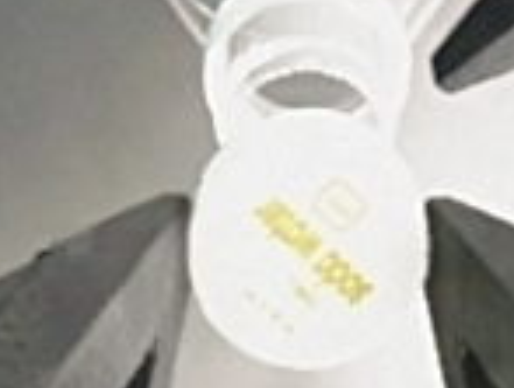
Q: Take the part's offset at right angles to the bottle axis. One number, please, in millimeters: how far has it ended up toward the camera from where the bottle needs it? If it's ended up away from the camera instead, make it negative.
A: -3.8 mm
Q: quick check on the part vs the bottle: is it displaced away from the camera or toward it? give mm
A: away from the camera, 3.8 mm
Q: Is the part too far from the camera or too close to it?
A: Too far from the camera, by 3.8 mm.
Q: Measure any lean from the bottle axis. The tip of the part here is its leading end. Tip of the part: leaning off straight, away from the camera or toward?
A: Away
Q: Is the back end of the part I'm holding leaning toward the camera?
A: Yes.
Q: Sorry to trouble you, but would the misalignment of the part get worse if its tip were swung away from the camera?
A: Yes
